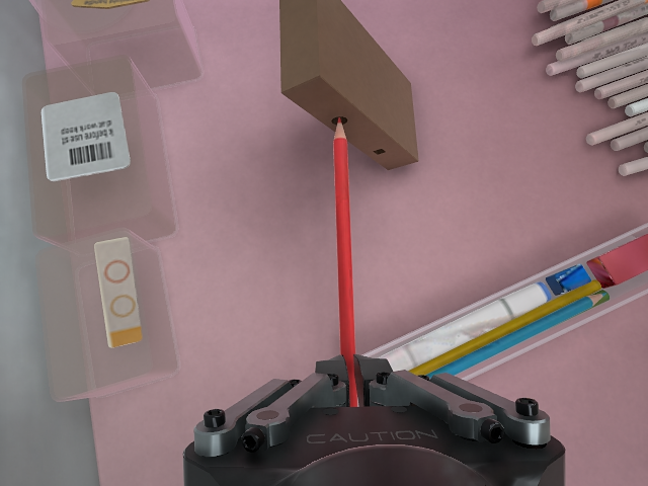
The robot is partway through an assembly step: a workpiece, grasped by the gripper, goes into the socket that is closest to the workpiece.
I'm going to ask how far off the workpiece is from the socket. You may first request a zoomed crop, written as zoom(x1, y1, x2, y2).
zoom(270, 70, 380, 180)
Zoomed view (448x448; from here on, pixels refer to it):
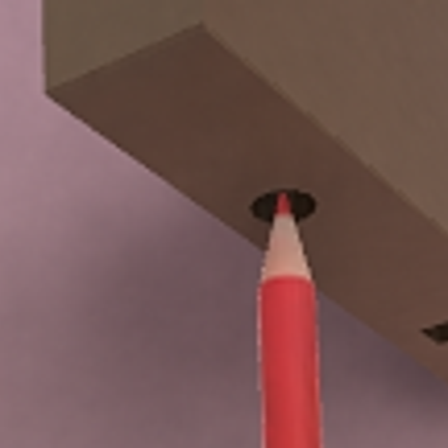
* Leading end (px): (282, 194)
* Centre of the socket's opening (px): (283, 207)
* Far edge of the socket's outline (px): (284, 224)
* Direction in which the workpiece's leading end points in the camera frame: [-0.03, -0.98, 0.19]
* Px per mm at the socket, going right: 7.3
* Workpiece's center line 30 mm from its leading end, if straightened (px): (294, 401)
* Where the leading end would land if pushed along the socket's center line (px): (282, 181)
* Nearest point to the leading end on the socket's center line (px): (284, 219)
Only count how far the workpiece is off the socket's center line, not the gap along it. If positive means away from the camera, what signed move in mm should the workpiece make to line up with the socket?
+6.7 mm
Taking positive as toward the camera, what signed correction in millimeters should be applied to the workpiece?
-6.7 mm
